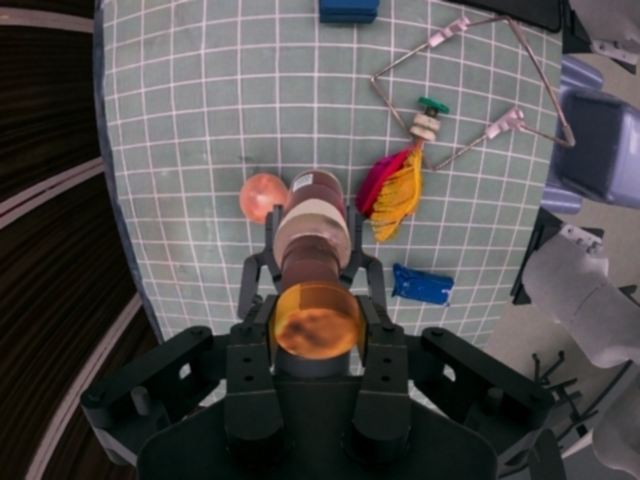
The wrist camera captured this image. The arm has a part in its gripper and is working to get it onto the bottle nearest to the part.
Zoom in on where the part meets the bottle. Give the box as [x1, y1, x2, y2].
[210, 190, 400, 380]
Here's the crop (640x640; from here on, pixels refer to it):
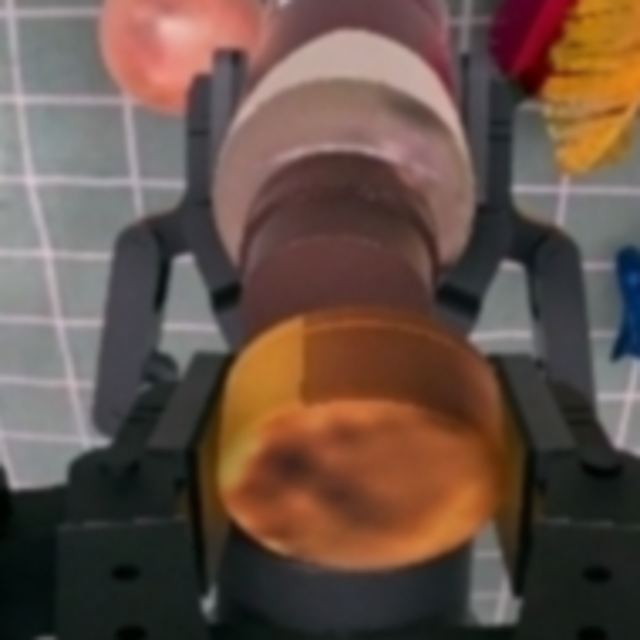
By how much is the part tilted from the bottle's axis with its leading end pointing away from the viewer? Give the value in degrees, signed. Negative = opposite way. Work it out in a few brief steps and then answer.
Leading end at (362, 406)
10 mm back along its center line: (362, 459)
If it were straight, that would be at (361, 453)
The difference has a component of 6.2 px away from the viewer
At about 5.17 px/mm, that's 6.2 / 5.17 = 1.2 mm
Its tail end leans asin(1.2 / 10) = 7° that way, so its leading end points toward the viewer
So: -7
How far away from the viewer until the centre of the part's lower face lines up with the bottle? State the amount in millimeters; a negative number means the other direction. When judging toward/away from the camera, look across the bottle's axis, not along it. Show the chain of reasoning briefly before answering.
Leading end at (362, 406), bottle at (335, 318)
Gap along the axis ≈ 32.8 mm
Pushed straight on, it lands at (363, 280)
Its miss has a component of 39.0 px toward the viewer
Scale that way ≈ 4.69 px/mm
Offset = 39.0 / 4.69 = 8.3 mm
So: 8.3
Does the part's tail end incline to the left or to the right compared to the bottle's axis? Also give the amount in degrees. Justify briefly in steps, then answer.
Leading end at (362, 406)
10 mm back along its center line: (362, 459)
If it were straight, that would be at (361, 453)
The difference has a component of 0.9 px to the right
At about 7.31 px/mm, that's 0.9 / 7.31 = 0.1 mm
Its tail end leans asin(0.1 / 10) = 1° that way, so its leading end points to the left
So: Right, 1°
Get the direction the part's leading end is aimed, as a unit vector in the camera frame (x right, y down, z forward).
[-0.01, -0.56, 0.83]
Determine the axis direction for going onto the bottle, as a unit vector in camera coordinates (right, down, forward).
[0.00, -0.46, 0.89]
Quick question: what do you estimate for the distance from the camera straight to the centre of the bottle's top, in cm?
17.5 cm
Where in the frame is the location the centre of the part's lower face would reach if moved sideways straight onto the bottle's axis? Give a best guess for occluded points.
(329, 446)
